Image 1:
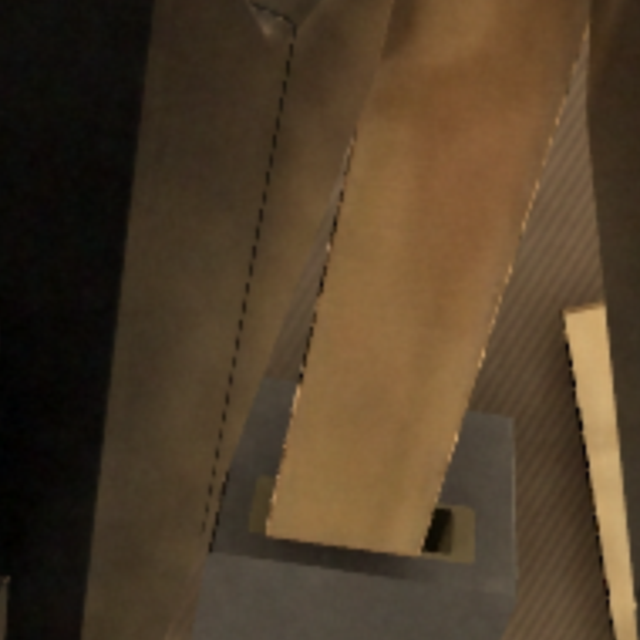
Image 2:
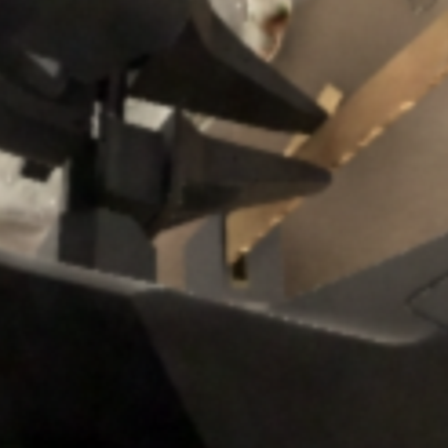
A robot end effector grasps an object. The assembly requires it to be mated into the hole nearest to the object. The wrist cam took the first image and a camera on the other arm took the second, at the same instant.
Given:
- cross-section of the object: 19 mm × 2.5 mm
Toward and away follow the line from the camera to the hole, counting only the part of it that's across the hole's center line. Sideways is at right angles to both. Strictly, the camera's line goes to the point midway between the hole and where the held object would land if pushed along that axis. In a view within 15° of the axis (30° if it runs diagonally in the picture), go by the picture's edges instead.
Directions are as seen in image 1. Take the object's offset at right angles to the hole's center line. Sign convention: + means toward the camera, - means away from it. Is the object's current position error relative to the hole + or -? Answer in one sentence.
The error is +.
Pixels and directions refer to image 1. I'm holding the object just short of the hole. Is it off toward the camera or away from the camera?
It's off toward the camera.
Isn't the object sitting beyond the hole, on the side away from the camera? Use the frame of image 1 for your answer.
No
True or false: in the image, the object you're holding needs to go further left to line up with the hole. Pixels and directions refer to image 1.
False
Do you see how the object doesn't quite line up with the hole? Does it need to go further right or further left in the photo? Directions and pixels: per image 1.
It needs to go further right.
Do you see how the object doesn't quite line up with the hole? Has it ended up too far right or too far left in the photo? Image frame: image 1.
It's ended up too far left.
